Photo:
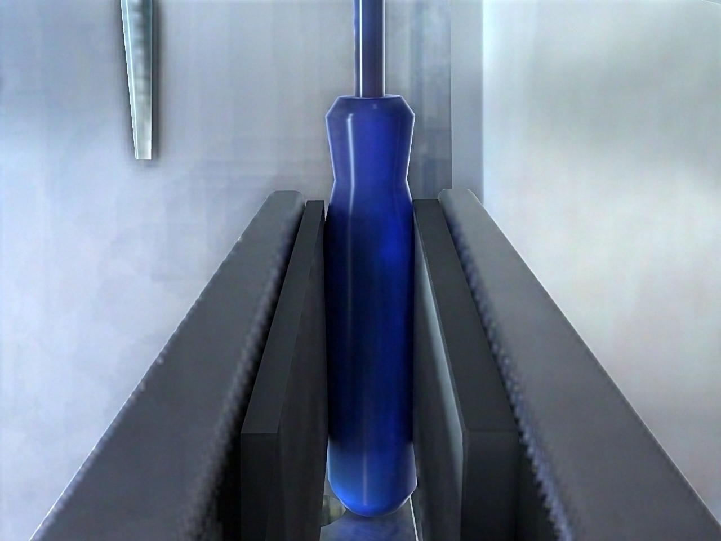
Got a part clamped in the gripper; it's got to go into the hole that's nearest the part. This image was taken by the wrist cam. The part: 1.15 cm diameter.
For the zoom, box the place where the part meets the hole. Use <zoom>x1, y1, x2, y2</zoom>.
<zoom>110, 101, 550, 541</zoom>
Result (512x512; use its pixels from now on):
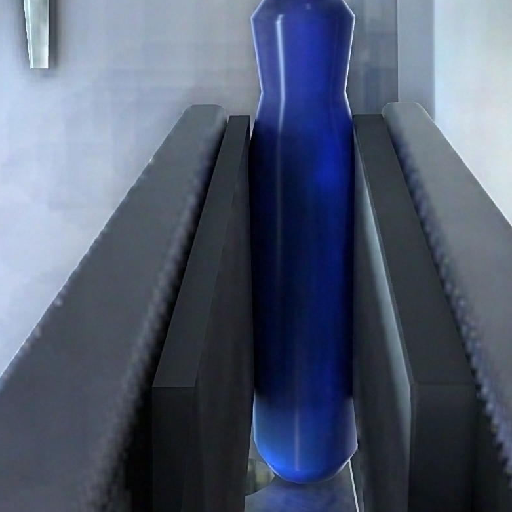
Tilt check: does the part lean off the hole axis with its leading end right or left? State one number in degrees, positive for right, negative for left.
0
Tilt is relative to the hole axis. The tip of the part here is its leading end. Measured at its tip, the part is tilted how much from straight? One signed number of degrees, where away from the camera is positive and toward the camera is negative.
+13°
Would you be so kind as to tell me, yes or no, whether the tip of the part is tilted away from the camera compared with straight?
Yes
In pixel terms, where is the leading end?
[306, 461]
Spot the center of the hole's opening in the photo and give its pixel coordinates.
[216, 476]
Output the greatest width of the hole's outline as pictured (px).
116
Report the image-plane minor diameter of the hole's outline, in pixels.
44
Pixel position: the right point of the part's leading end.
[351, 460]
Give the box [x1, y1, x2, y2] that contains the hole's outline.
[159, 455, 274, 500]
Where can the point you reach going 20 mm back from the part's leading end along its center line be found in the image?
[305, 294]
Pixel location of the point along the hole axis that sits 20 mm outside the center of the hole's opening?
[212, 295]
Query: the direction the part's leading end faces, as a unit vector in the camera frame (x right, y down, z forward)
[0.01, 0.95, 0.31]
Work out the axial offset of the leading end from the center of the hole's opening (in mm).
1.3
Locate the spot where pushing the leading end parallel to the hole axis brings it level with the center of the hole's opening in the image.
[307, 473]
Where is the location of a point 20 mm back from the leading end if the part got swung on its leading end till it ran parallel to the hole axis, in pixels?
[303, 281]
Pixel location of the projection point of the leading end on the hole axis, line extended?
[216, 464]
